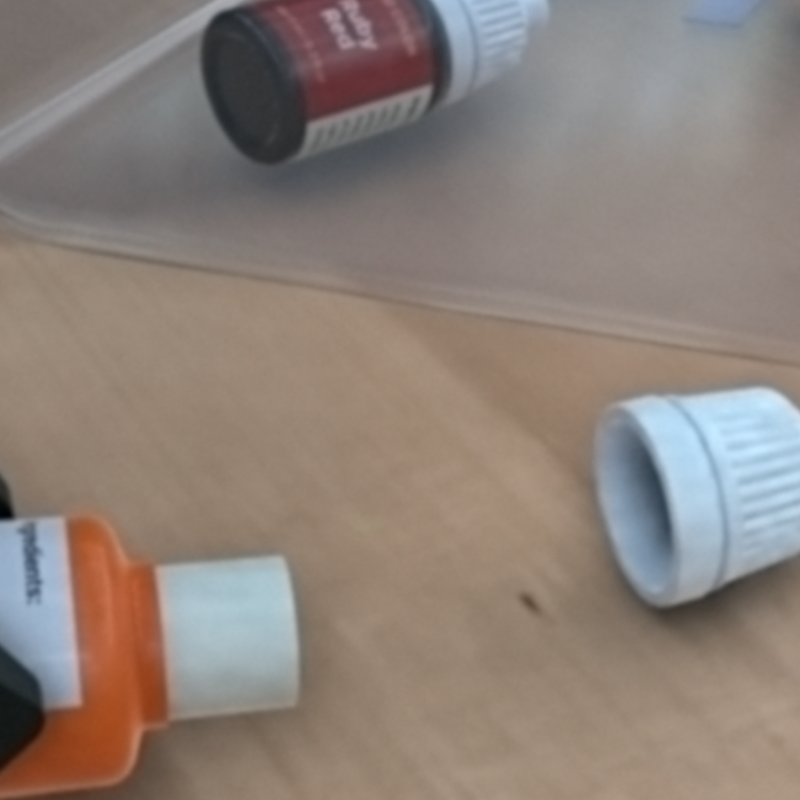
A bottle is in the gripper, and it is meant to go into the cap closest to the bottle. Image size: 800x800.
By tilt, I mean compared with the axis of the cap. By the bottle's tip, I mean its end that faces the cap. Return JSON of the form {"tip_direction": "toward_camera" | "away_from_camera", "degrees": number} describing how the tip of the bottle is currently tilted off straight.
{"tip_direction": "toward_camera", "degrees": 3}
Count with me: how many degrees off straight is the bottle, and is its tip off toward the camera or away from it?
3 degrees, toward the camera.
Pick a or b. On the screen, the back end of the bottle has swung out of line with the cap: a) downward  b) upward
b
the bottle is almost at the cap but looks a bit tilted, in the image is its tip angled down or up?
its tip is angled down.
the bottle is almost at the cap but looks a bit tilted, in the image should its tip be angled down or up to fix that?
its tip should be angled up.
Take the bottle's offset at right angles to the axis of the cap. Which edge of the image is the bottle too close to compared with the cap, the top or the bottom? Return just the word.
bottom
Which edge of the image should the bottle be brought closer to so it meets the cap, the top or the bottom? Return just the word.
top
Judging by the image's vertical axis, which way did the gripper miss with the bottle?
Down
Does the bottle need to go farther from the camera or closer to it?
Farther from the camera, by 8 mm.
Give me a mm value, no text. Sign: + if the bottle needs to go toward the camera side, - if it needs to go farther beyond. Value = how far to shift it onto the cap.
-8
